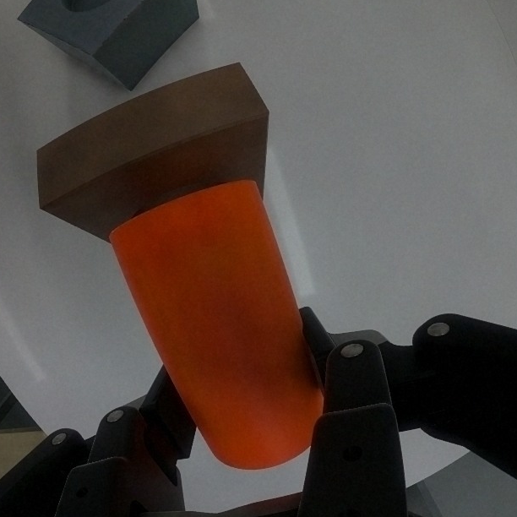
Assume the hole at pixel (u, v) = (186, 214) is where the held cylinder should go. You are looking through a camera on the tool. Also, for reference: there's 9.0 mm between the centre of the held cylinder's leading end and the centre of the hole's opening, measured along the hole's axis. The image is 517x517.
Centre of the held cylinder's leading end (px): (181, 208)
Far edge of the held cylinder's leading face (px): (183, 214)
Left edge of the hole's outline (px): (130, 234)
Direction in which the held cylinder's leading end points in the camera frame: [-0.34, -0.92, -0.18]
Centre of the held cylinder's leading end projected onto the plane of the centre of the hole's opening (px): (173, 182)

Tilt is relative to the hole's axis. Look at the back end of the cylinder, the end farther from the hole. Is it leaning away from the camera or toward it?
Away

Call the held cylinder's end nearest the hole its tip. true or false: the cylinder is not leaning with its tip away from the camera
true

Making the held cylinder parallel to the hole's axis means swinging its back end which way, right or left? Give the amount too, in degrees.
Left, 2 degrees

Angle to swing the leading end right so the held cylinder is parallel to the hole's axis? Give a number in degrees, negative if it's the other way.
+2

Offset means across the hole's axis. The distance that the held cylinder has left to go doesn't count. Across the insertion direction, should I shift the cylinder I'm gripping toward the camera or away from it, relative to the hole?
I should shift it away from the camera.

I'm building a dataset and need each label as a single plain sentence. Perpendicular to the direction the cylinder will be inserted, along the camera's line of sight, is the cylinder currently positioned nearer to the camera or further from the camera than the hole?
It is positioned nearer to the camera.
